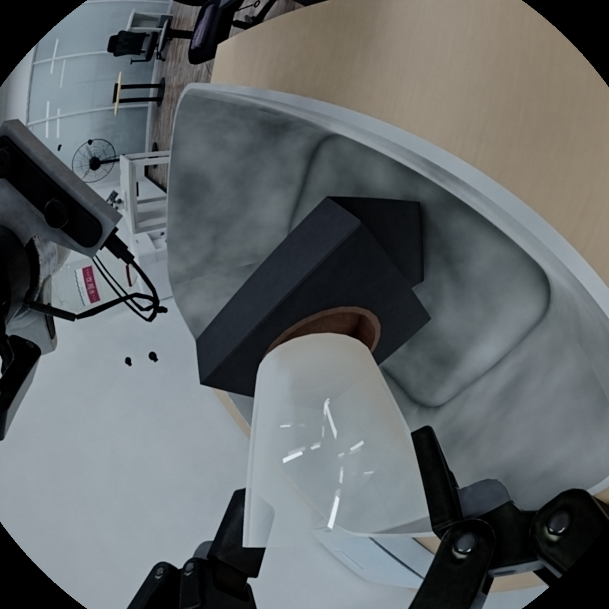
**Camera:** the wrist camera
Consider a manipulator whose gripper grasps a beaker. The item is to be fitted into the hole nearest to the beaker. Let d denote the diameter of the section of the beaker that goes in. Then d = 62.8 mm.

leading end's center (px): (316, 375)
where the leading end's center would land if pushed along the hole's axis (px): (309, 361)
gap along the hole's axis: 9.2 mm

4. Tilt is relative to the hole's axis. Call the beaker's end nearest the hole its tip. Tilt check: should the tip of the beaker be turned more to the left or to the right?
left

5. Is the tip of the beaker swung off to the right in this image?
Yes.

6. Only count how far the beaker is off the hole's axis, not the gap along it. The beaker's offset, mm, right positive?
-7.9 mm

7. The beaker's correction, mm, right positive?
7.9 mm
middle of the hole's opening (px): (324, 357)
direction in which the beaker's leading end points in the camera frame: [-0.12, -0.60, 0.79]
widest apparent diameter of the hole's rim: 119 px
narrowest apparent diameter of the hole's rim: 65 px

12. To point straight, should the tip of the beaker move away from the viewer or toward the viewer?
toward
